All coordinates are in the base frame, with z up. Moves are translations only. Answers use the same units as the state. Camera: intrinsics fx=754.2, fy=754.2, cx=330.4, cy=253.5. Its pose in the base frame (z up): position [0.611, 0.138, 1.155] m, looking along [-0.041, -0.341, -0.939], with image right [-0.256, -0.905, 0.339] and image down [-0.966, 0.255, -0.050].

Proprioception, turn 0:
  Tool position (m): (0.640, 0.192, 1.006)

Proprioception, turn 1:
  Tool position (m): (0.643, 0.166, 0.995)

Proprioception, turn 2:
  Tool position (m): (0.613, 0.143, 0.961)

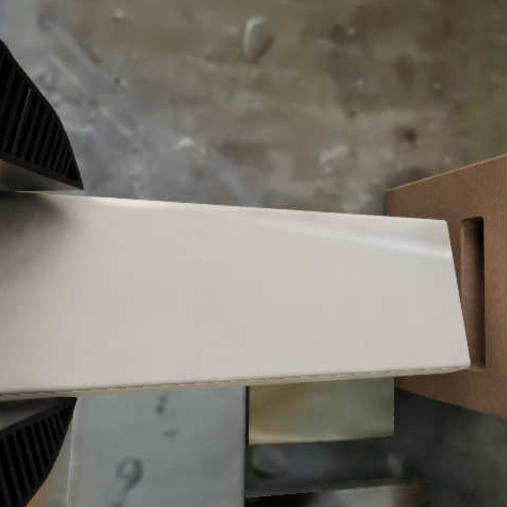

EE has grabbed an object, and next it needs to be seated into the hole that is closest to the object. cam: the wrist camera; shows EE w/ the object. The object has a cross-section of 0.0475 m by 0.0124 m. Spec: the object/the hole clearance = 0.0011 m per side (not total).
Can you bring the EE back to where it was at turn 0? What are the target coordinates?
(0.640, 0.192, 1.006)
